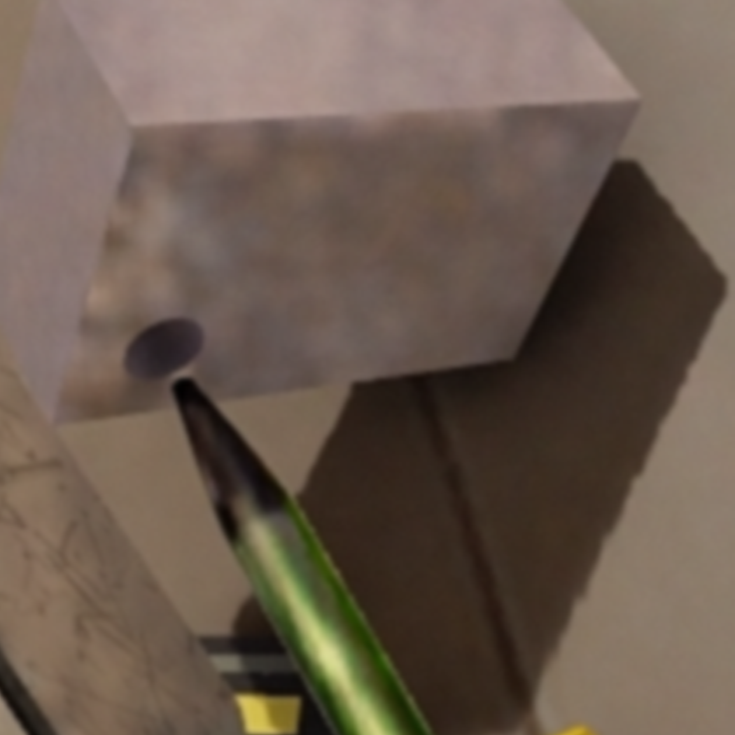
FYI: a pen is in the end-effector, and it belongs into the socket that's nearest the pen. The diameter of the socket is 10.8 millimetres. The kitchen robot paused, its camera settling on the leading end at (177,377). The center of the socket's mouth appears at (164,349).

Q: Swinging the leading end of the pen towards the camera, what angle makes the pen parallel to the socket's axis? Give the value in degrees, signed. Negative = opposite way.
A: -12.1

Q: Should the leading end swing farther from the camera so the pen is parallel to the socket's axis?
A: Yes

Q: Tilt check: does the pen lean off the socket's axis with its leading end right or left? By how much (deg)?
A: Left, 1.2°

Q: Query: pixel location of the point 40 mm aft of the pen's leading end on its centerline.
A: (334,648)

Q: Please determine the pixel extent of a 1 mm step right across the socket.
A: 8.1

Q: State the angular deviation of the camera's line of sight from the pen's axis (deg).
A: 66.1°

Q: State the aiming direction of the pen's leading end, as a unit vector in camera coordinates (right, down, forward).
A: [-0.51, -0.80, 0.31]

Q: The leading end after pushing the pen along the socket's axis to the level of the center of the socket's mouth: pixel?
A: (163,350)

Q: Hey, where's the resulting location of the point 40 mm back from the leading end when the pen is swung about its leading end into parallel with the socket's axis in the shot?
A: (315,628)
